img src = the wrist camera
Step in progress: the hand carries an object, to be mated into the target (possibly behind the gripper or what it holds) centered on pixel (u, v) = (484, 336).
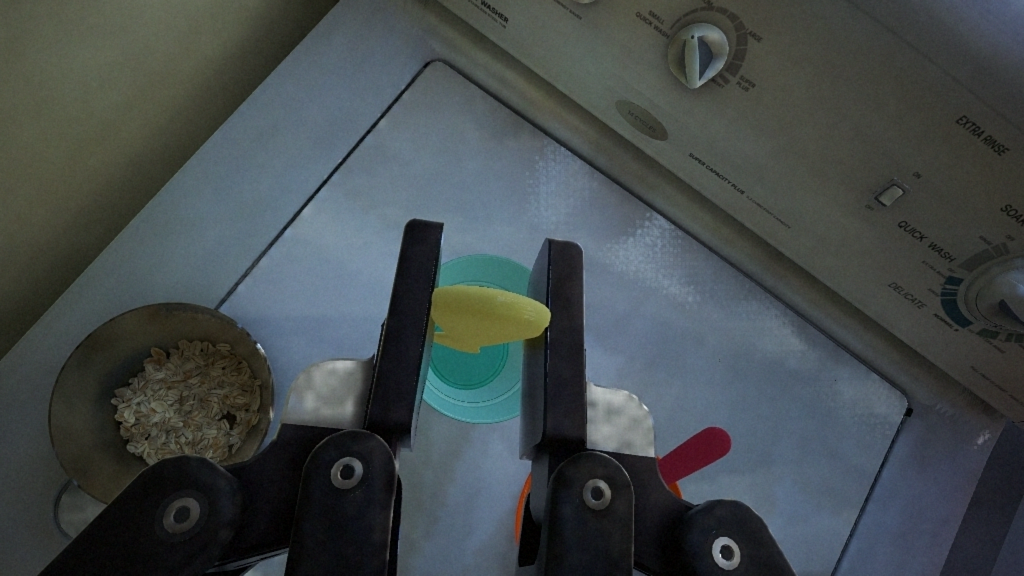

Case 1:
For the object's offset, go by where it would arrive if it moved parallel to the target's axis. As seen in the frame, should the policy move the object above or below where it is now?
Above

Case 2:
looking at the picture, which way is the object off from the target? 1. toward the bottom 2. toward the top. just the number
1

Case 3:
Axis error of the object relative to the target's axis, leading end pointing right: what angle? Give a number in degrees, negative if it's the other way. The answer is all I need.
1

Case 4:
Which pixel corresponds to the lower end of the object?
(466, 351)

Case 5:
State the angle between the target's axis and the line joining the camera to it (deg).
7

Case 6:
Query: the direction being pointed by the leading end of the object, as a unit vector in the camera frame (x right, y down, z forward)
[-0.13, 0.16, 0.98]

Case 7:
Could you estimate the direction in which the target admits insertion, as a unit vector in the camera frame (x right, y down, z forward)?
[-0.15, 0.16, 0.98]

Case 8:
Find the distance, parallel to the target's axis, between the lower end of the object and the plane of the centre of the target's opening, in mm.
Hard to tell when looking along the axis: about 0 to 17 mm. A side view would help.

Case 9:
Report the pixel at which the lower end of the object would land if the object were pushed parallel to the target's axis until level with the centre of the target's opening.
(466, 351)

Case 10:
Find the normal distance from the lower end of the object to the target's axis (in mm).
11.9
